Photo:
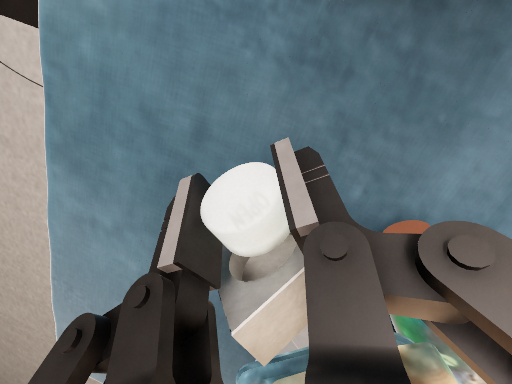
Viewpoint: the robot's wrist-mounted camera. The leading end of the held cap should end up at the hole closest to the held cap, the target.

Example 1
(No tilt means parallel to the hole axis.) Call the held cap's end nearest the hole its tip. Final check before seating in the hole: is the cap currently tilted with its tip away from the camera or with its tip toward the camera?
It is tilted with its tip 20.1° away from the camera.

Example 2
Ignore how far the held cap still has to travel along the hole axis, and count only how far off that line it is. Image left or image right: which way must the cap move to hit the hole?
Image left
